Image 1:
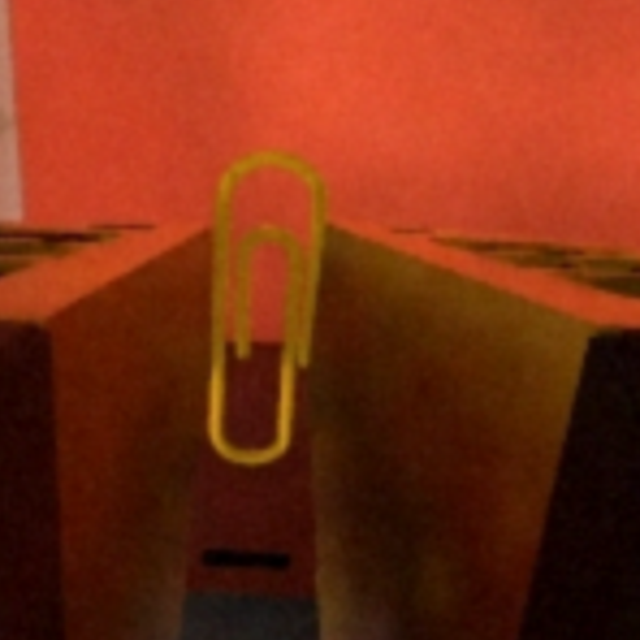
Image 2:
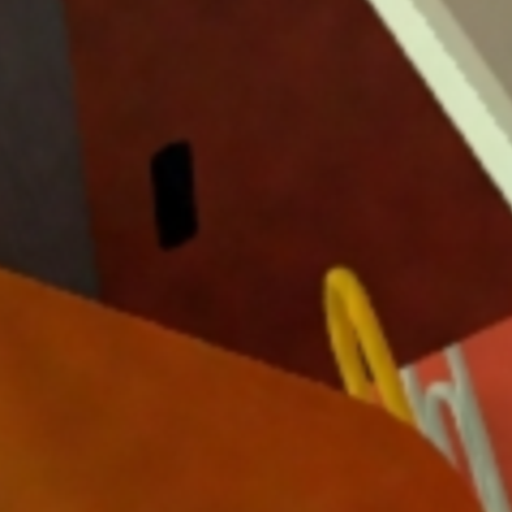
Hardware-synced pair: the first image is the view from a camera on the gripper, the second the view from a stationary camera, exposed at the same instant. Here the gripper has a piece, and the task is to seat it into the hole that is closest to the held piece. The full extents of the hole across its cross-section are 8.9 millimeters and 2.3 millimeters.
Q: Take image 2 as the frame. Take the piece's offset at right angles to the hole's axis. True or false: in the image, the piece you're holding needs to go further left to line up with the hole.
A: True
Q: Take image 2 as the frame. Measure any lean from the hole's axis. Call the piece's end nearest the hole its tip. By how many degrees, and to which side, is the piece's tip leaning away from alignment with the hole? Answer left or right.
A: 10 degrees, right
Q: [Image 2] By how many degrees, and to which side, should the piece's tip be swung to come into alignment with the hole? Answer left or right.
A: 10 degrees, left
